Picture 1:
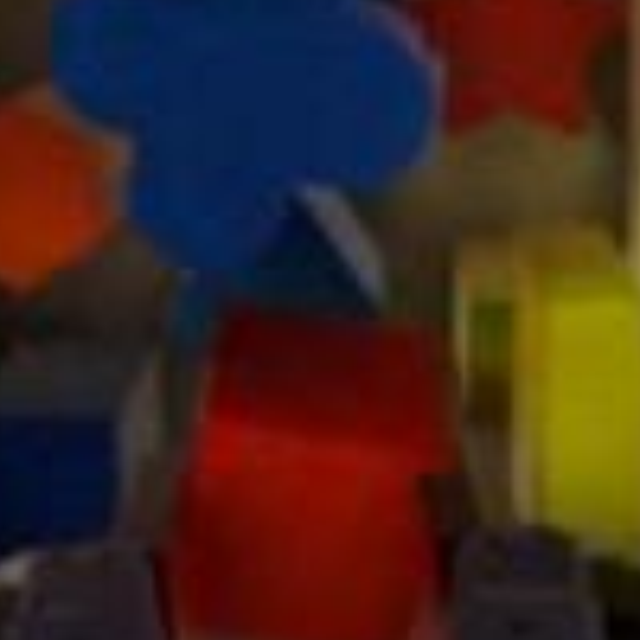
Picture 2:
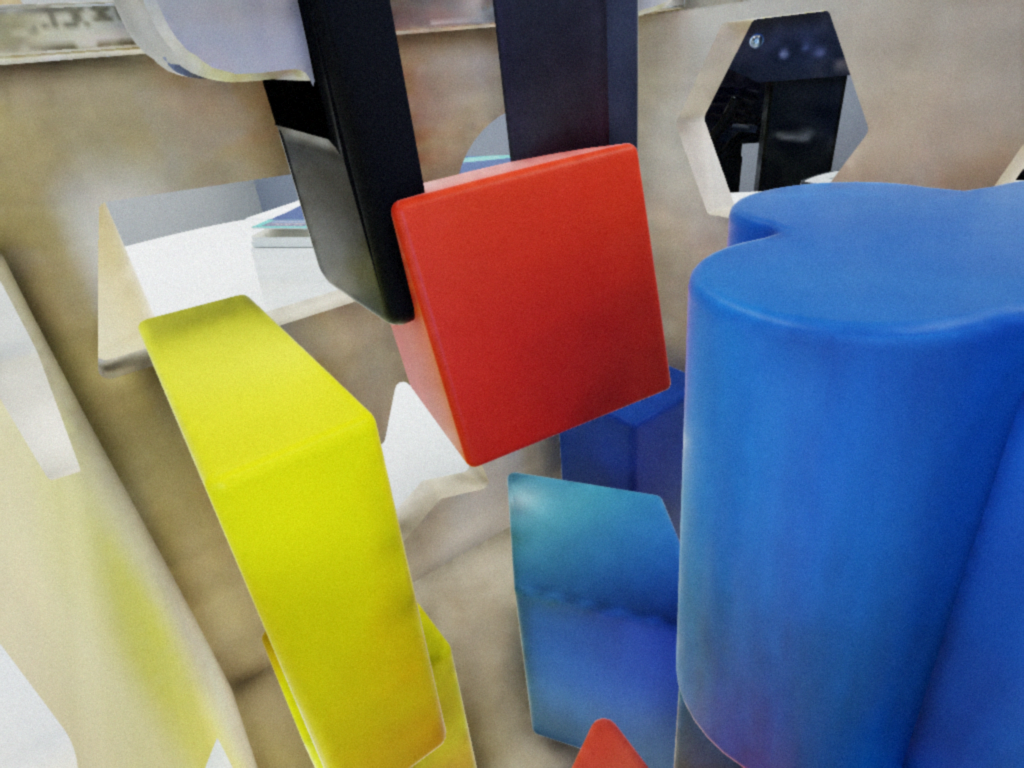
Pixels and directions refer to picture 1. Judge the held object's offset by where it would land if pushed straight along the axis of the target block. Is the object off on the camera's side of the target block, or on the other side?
the other side
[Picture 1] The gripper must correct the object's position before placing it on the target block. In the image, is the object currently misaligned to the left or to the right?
To the right
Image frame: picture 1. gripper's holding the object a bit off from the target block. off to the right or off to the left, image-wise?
to the right
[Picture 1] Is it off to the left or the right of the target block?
right
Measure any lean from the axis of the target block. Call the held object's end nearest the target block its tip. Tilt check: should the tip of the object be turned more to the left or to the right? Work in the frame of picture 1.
right
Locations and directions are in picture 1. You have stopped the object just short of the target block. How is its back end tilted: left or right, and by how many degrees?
Right, 4.7°
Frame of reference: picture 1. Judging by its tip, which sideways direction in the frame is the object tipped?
Left
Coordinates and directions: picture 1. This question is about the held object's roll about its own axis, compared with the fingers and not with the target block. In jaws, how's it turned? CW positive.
+12.6°
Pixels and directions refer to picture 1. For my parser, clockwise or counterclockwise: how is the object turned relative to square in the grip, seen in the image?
clockwise
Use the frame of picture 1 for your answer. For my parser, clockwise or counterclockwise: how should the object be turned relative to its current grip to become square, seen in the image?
counterclockwise
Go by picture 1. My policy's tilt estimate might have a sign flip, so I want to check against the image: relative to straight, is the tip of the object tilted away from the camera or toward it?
The tip is tilted toward the camera.
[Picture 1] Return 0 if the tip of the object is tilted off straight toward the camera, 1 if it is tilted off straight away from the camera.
0
